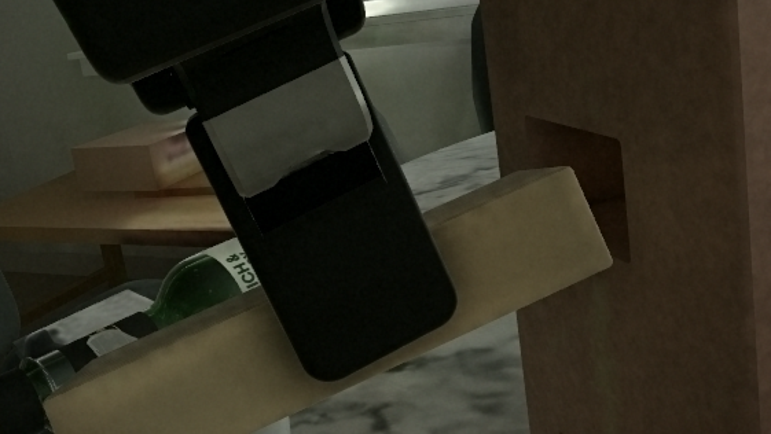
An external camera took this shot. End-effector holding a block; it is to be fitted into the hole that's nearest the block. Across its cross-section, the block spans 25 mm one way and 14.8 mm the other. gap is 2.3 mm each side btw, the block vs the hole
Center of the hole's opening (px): (572, 183)
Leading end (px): (563, 212)
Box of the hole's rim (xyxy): [524, 114, 631, 265]
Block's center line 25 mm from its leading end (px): (411, 280)
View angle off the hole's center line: 62°
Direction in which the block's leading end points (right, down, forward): [0.91, -0.39, 0.10]
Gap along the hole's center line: 8 mm
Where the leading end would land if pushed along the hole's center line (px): (610, 200)

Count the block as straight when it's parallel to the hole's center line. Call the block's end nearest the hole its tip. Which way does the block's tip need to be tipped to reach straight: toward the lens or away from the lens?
Away from the lens, by 10°.

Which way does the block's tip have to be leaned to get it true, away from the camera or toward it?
Away

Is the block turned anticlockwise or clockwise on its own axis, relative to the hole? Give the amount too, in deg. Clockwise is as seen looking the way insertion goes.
15° anticlockwise

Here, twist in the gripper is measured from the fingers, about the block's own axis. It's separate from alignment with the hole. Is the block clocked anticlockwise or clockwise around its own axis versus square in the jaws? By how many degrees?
12° anticlockwise

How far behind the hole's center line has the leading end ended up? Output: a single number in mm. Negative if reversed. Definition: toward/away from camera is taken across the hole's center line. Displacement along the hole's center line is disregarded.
-10

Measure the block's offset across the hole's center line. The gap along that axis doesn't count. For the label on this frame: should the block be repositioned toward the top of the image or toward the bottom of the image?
Top

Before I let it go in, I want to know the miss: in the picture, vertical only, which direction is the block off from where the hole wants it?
Down

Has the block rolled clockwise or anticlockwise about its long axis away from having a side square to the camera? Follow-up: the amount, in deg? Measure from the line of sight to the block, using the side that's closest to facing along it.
9° clockwise
